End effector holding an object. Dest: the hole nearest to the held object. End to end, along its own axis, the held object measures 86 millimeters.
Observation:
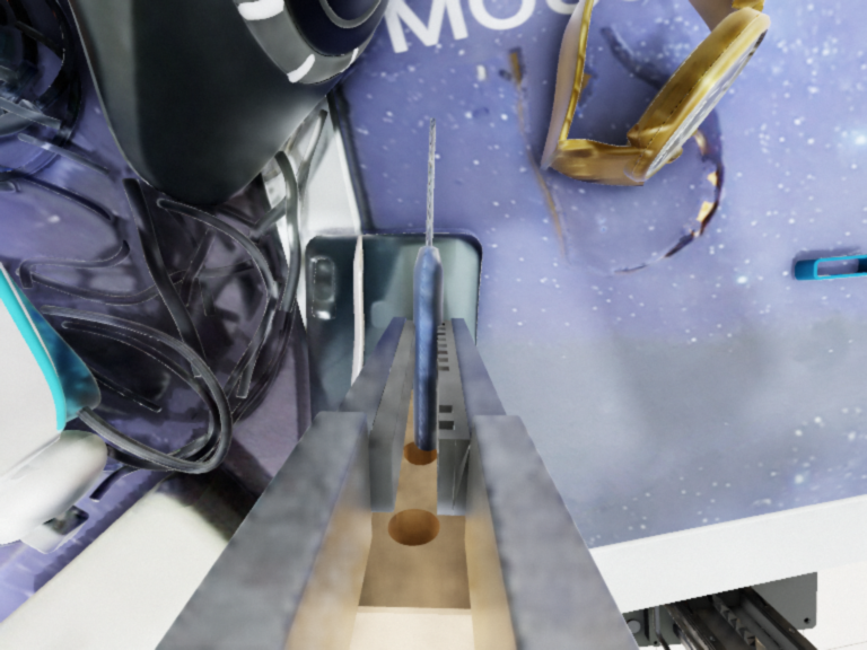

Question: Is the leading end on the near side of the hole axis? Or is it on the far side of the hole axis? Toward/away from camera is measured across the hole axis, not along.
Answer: far side
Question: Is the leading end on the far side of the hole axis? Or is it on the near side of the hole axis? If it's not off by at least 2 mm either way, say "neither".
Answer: far side
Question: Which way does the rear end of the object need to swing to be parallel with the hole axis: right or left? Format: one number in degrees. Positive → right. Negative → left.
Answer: 0
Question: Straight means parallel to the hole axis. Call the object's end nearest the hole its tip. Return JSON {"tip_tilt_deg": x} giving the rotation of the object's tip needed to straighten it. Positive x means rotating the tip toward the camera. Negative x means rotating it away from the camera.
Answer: {"tip_tilt_deg": 4}
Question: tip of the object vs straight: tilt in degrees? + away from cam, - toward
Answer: +4°
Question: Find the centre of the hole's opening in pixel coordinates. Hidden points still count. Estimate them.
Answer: [421, 452]
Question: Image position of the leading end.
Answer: [427, 441]
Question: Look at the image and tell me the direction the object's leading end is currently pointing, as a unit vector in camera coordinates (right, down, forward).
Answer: [-0.01, 0.99, 0.17]
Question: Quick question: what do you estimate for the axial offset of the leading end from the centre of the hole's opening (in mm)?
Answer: 0.8 mm
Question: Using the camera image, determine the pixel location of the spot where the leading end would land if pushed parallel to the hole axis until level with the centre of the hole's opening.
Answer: [427, 444]
